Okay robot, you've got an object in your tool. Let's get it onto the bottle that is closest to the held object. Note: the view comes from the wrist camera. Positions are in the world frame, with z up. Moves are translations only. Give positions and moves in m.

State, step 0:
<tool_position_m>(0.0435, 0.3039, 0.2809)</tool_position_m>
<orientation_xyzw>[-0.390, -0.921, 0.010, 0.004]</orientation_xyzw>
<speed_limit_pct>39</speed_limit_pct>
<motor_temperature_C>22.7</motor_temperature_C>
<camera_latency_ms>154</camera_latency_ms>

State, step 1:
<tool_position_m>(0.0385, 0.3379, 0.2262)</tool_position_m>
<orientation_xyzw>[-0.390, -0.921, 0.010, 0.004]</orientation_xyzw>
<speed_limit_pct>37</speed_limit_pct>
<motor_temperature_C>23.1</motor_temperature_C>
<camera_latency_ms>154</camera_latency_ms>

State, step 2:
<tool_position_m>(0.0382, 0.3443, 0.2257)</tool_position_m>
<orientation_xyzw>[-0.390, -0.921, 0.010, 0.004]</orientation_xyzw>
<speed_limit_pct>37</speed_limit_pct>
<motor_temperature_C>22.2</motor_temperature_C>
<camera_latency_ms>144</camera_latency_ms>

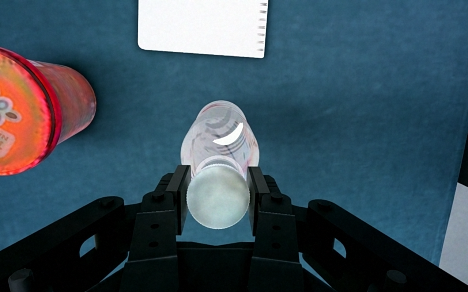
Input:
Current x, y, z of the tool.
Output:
(0.0382, 0.3443, 0.2257)

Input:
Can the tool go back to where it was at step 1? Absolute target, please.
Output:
(0.0385, 0.3379, 0.2262)

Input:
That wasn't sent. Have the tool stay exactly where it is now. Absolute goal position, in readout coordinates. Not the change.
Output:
(0.0382, 0.3443, 0.2257)
